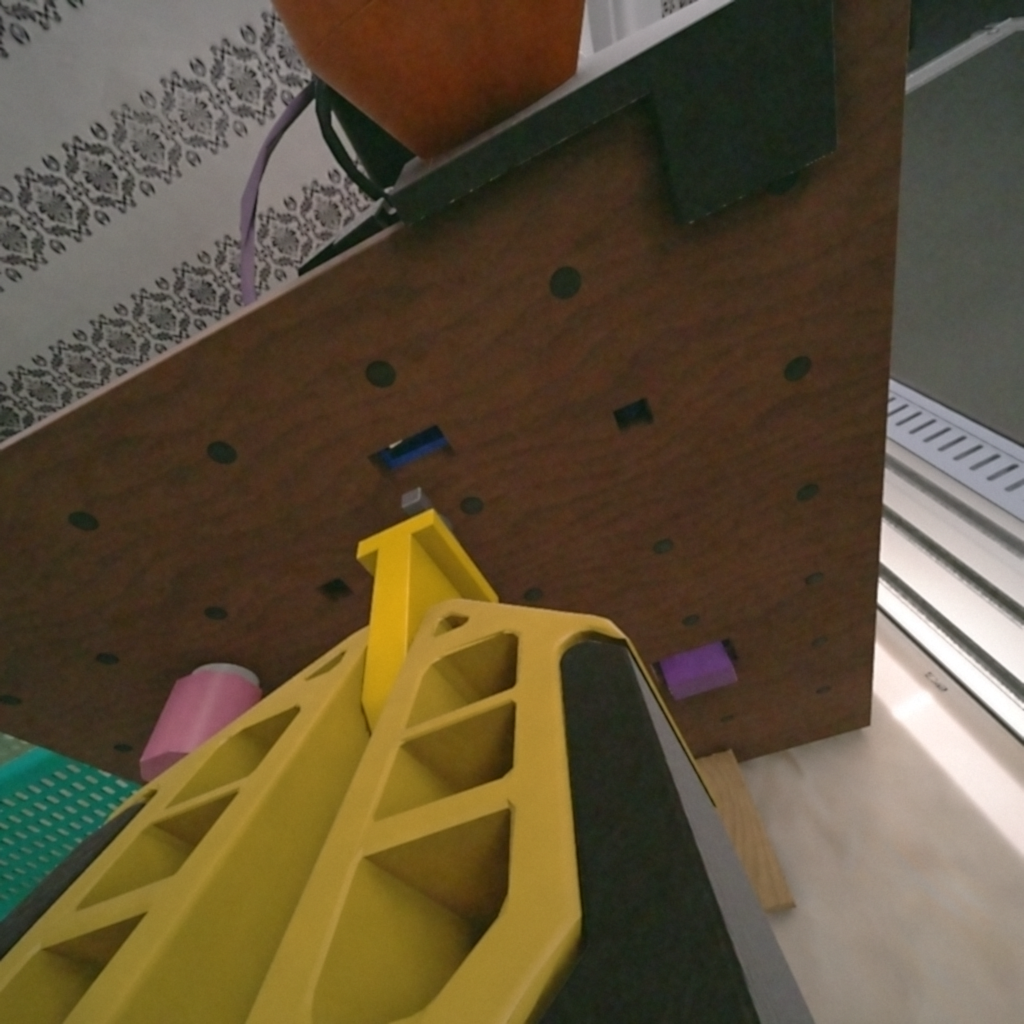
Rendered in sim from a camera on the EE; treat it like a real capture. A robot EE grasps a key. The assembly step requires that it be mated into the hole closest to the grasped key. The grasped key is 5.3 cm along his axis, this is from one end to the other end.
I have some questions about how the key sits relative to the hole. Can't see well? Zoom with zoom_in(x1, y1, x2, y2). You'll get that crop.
zoom_in(300, 380, 570, 650)
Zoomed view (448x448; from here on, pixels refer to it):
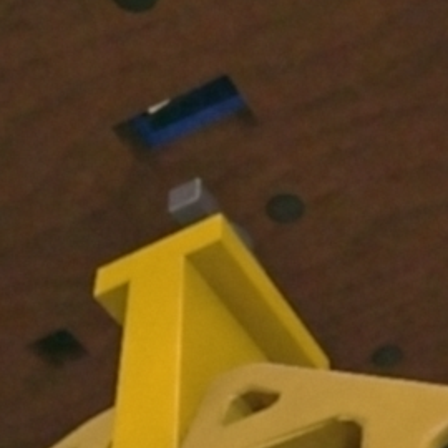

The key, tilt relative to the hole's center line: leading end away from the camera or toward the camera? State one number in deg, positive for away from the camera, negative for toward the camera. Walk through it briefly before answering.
If it were straight, the key would be seen about 42° from end-on
It's seen about 38° from end-on
Its rear end leans 42 - 38 = 4° toward the camera, so its leading end points away from the camera
=> 4

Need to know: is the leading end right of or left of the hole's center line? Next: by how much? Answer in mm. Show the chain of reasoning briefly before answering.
Leading end at (219, 231), hole at (185, 125)
Gap along the axis ≈ 21.9 mm
Pushed straight in, it lands at (219, 124)
Its miss has a component of 34.0 px right
Scale that way ≈ 7.41 px/mm
Offset = 34.0 / 7.41 = 4.6 mm
=> Right, 4.6 mm

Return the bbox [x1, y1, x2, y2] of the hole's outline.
[111, 74, 258, 172]

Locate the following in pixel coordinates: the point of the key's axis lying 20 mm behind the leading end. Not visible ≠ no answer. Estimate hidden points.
(220, 353)

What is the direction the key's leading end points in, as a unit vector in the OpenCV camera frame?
[-0.12, -0.60, 0.79]
